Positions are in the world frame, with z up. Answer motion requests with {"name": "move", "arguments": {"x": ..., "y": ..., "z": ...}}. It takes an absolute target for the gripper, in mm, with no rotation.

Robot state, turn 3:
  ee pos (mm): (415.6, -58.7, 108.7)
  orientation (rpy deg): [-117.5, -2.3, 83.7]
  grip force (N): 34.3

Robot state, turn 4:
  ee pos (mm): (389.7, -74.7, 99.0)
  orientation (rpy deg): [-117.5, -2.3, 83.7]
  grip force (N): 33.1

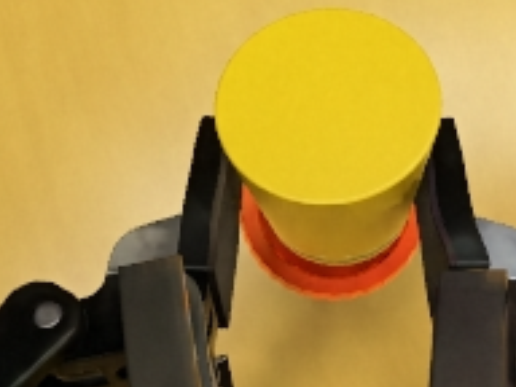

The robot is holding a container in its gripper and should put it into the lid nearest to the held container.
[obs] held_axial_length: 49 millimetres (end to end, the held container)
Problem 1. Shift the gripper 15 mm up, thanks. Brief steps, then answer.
Now at (389.7, -74.7, 99.0)
Move by (0.0, 0.0, 15.0)
x: 389.7 + 0.0 = 389.7
y: -74.7 + 0.0 = -74.7
z: 99.0 + 15.0 = 114.0
Final answer: {"name": "move", "arguments": {"x": 389.7, "y": -74.7, "z": 114.0}}
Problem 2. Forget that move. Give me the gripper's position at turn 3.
(415.6, -58.7, 108.7)
